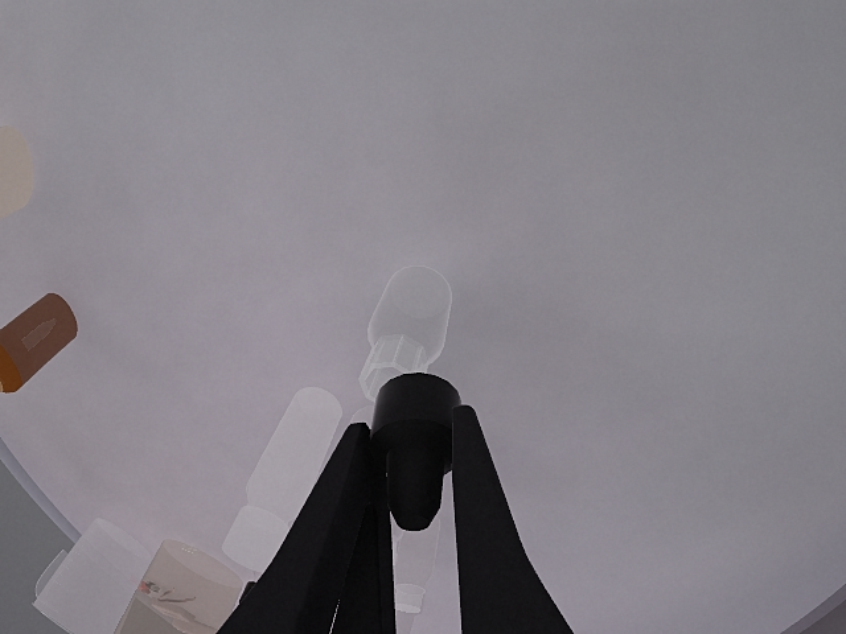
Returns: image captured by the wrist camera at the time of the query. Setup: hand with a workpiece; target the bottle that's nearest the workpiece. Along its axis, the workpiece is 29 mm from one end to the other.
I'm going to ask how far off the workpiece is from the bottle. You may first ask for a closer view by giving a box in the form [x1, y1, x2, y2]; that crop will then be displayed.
[280, 330, 560, 610]
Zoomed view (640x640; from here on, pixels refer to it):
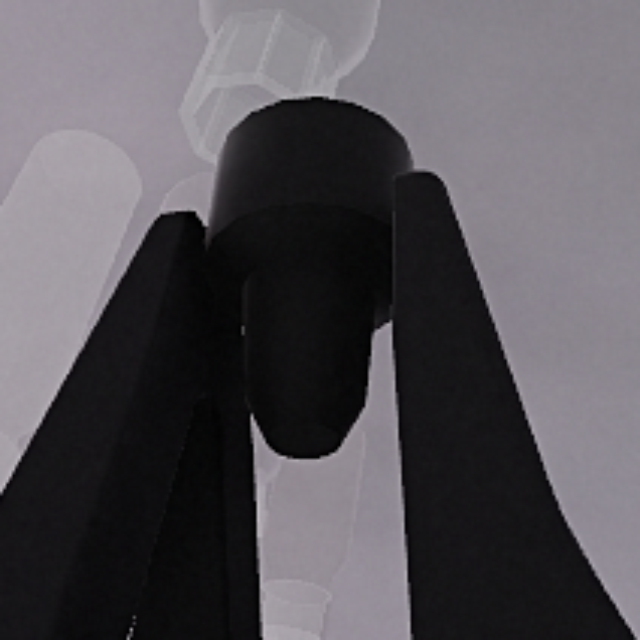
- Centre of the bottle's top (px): (249, 129)
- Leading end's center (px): (315, 171)
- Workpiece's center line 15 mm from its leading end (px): (307, 295)
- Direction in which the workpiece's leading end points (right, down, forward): [0.04, -0.53, 0.85]
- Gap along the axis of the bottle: 2.6 mm
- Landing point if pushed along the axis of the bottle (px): (319, 153)
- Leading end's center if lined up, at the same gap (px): (243, 147)

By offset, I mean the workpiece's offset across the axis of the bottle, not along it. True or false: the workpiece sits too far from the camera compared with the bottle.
True

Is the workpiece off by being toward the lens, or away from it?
Away from the lens, 0.6 mm.

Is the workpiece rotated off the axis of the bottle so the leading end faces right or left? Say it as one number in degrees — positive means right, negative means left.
-6

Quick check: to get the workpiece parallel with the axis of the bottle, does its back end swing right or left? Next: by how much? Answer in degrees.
6° left

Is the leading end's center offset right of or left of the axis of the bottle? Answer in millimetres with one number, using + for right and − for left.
7.1

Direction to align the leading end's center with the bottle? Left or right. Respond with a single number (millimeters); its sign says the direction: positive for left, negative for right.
7.1
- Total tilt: 6°
